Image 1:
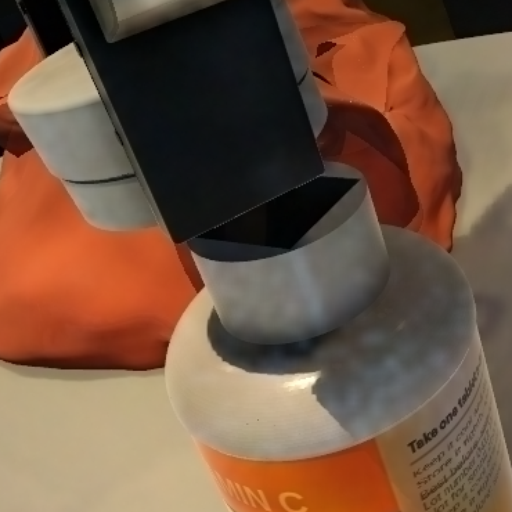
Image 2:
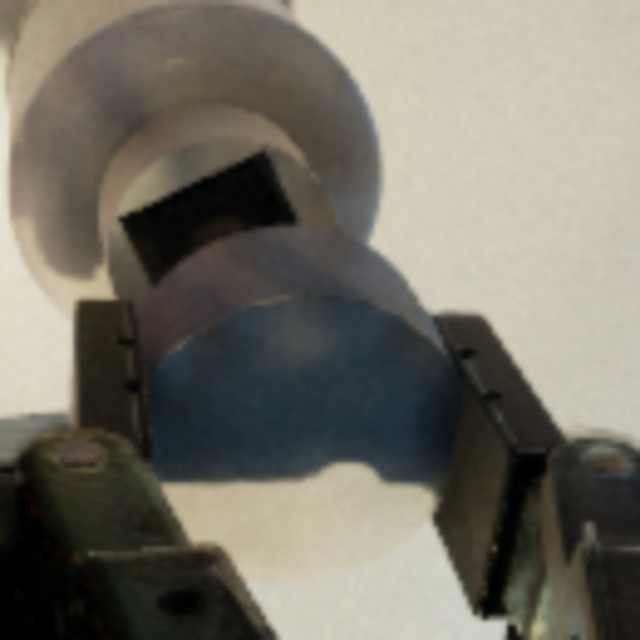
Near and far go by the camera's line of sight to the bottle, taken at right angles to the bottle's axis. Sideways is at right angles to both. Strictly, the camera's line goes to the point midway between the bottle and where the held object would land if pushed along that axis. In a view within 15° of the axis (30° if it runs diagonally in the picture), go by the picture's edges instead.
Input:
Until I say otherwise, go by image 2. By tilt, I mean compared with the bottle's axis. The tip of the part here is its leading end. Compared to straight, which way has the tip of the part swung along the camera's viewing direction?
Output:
Toward the camera
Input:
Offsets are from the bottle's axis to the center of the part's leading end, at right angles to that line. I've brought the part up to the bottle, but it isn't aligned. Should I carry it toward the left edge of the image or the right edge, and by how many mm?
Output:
The left edge, 1 mm
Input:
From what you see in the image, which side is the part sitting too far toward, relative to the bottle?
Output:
The right
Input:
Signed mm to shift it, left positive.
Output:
1 mm
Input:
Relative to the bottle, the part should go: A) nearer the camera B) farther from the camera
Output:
A
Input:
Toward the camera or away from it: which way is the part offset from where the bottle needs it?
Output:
Away
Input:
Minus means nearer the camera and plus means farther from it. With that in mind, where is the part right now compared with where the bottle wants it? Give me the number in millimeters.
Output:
+10 mm
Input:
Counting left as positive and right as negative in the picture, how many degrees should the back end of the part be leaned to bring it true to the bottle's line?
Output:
-5°
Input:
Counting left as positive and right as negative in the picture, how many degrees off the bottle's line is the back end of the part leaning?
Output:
5°
